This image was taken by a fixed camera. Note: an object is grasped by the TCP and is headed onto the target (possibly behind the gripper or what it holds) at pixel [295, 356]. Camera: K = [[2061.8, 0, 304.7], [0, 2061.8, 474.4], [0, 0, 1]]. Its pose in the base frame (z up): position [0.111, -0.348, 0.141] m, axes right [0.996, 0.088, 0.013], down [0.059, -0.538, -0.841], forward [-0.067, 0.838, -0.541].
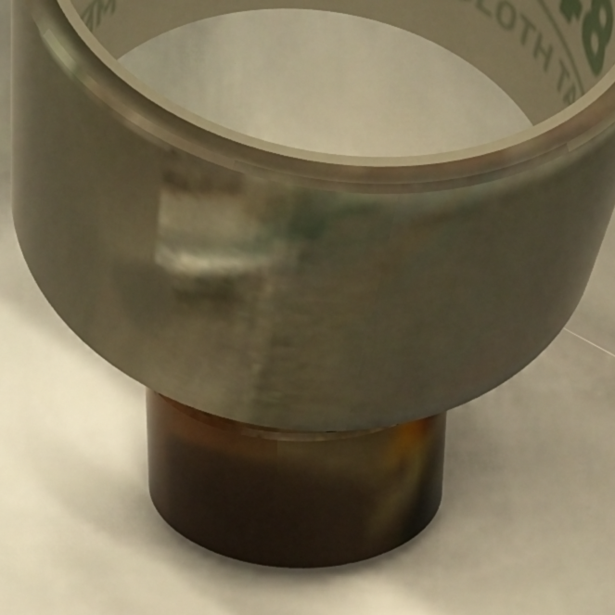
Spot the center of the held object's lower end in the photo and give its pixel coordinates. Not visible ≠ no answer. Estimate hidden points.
(308, 192)

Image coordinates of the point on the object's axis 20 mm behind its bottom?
(325, 92)

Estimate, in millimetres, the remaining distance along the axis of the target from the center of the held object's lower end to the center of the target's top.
32 mm

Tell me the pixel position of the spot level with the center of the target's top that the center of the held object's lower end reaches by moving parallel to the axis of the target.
(305, 380)

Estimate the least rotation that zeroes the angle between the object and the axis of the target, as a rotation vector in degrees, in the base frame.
[-21, -8, 0]

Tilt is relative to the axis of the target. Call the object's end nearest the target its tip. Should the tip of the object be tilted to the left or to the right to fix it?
The tip should be tilted to the right.

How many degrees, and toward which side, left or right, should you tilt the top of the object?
6 degrees, left

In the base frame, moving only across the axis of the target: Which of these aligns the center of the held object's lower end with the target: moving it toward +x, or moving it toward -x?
-x

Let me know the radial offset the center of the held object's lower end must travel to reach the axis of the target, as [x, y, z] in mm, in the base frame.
[-2.2, 7.2, 0.0]

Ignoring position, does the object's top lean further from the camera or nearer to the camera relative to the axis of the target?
Nearer

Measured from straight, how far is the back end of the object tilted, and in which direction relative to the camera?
22°, toward the camera

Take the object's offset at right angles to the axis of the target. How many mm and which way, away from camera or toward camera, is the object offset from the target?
7 mm toward the camera.

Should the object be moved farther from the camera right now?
Yes
